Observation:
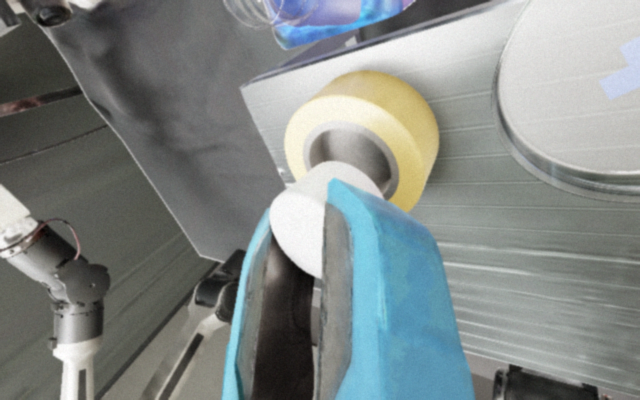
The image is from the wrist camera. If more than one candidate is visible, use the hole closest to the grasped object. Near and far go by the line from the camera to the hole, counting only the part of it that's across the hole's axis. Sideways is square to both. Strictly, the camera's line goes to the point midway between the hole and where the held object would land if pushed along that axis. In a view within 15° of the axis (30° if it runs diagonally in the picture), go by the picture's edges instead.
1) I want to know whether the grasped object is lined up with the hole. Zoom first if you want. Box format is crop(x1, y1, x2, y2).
crop(260, 70, 460, 270)
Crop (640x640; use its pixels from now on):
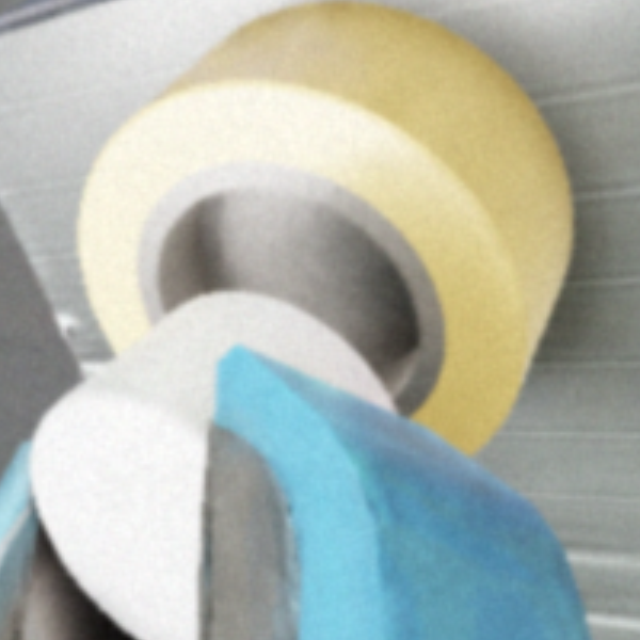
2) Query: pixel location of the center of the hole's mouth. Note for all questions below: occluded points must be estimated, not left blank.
(281, 314)
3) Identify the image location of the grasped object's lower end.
(269, 433)
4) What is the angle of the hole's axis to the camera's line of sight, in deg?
42°
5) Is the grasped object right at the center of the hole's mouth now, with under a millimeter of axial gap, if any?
no
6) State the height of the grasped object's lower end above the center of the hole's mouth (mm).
26.1 mm
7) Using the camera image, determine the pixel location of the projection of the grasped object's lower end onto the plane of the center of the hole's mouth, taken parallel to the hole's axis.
(340, 322)
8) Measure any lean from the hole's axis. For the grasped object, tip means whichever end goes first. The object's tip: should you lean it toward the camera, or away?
toward
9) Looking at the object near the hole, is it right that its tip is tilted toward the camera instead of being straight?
No
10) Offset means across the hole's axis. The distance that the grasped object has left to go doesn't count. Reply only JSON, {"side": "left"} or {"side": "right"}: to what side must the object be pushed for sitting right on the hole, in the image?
{"side": "left"}
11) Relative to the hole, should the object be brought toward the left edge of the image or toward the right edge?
It should be brought toward the left edge.
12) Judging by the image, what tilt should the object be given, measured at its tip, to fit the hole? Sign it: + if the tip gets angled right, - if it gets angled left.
-11°
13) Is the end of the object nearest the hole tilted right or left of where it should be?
right
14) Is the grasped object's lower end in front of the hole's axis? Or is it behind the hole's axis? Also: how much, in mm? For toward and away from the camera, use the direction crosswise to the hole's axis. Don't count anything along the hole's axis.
in front, 5.2 mm
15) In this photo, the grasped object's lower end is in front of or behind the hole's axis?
in front
